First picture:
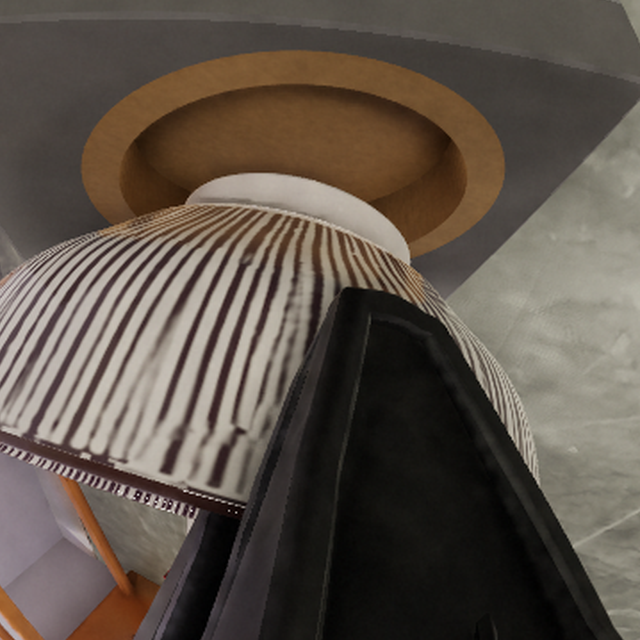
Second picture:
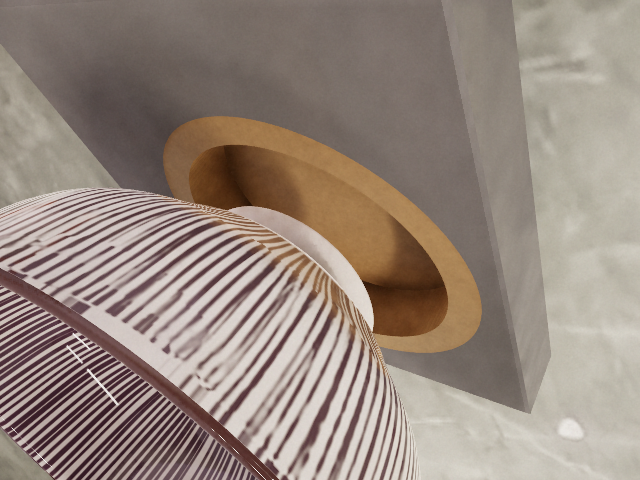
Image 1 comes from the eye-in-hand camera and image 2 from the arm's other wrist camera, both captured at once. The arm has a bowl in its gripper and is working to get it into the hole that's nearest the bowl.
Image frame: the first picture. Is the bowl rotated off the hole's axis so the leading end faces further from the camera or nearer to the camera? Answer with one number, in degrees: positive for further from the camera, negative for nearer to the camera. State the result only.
5

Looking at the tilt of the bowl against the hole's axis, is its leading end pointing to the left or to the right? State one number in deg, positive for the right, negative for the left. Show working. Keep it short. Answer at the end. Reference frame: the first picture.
Leading end at [295, 242]
50 mm back along its center line: [231, 473]
If it were straight, that would be at [293, 483]
The difference has a component of 60.8 px to the left
At about 5.35 px/mm, that's 60.8 / 5.35 = 11.4 mm
Its back end leans asin(11.4 / 50) = 13° that way, so its leading end points to the right
Answer: 13

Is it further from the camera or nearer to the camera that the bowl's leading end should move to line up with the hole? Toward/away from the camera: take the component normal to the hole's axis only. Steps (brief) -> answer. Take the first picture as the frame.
The first picture: leading end at [295, 242], hole at [293, 197]
The second picture: leading end at [288, 284], hole at [310, 252]
Let g be the gap along the axis, d the offset away from the first picture's camera, and s the offset to the right in the first picture
s ≈ 0.4 mm
In the first picture it looks 9.6 mm out along the axis: 0.87 g + 0.49 d = 9.6
In the second picture it looks -0.5 mm across the axis (right is positive): -0.7 d + 0.71 s = -0.5
Solving: g = 10.4 mm, d = 1.1 mm
Answer: Nearer
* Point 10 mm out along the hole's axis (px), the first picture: [293, 238]
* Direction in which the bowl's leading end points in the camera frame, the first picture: [0.27, -0.88, 0.39]
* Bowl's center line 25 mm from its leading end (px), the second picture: [230, 354]
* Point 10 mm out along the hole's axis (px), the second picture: [291, 282]
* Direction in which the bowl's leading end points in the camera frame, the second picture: [0.50, -0.60, 0.62]
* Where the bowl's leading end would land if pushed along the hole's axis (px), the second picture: [308, 253]
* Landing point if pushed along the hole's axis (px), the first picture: [295, 199]
